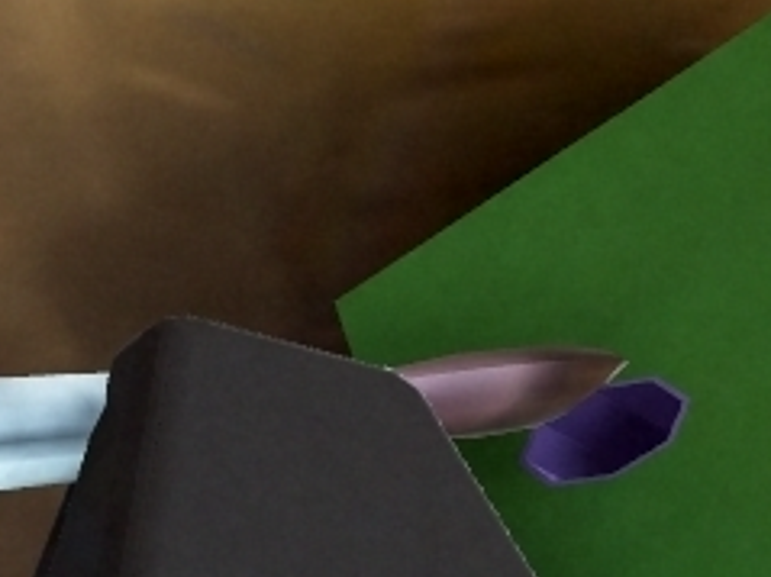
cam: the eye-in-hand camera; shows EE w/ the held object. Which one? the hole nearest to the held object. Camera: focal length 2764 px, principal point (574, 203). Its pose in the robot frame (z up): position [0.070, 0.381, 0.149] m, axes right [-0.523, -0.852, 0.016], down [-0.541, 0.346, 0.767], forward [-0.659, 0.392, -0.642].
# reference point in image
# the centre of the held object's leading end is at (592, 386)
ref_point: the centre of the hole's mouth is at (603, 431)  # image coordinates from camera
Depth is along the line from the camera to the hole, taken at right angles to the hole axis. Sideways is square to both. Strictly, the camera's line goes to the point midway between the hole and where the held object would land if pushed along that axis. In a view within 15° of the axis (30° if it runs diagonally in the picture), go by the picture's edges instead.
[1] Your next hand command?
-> Tilt the held object's rear end 21° toward the top of the picture, pivoting on its leading end. Move the held object 2 mm toward the bottom of the picture. Then push it straight in.
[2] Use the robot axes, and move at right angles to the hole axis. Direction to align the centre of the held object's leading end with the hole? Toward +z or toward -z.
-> +z
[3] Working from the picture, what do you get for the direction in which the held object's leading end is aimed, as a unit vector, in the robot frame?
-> [-0.84, -0.24, -0.48]
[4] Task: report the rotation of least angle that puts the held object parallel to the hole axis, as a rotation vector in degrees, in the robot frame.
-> [4, 15, -14]
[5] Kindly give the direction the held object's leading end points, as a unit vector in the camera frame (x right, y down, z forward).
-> [0.64, 0.00, 0.77]
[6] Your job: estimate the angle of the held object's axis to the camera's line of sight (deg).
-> 40°
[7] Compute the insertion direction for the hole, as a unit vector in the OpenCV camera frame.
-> [0.50, 0.33, 0.80]
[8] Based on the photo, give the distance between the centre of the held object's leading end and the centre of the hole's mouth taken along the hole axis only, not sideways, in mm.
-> 3 mm
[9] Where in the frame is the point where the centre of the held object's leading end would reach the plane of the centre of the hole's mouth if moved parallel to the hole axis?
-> (617, 400)
